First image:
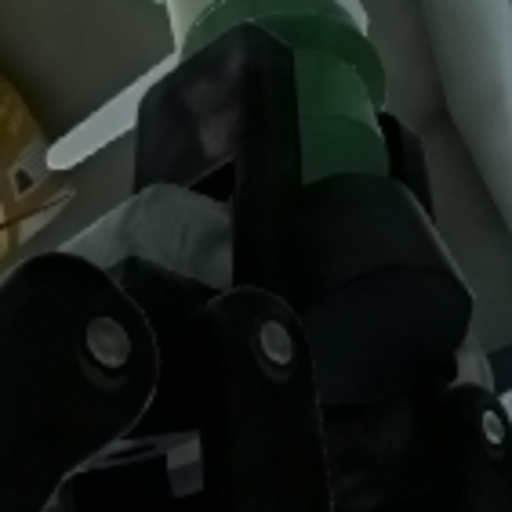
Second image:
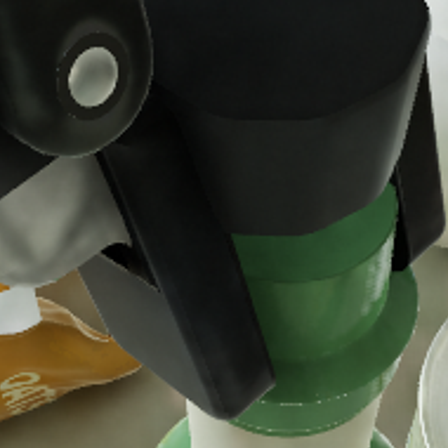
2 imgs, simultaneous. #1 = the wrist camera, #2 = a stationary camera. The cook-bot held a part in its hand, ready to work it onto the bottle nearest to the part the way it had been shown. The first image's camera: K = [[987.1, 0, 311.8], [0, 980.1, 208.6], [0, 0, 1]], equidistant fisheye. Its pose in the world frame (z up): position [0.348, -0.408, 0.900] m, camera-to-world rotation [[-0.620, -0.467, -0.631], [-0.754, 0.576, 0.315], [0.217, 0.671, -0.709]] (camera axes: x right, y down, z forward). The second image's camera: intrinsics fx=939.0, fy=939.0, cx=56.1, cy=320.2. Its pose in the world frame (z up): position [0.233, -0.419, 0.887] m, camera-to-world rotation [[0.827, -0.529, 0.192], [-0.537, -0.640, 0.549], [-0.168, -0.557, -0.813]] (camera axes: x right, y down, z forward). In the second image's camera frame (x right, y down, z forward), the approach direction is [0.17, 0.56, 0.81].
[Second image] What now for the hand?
Swing the part's tail end 4 degrees away from the viewer, pivoting on its leading end. Move the part 2 mm to the right and 1 mm away from the viewer. Then push it straight on.
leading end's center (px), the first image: (332,247)
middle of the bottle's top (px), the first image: (309,181)
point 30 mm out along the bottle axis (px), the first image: (374,378)
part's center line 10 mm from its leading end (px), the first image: (360,309)
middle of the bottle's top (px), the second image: (290,200)
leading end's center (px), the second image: (269,138)
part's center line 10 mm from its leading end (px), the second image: (273,56)
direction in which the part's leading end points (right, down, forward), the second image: [0.16, 0.50, 0.85]
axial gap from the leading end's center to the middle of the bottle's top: 9 mm
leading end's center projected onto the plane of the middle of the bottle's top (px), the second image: (267,206)
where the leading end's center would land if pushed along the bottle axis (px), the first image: (314,193)
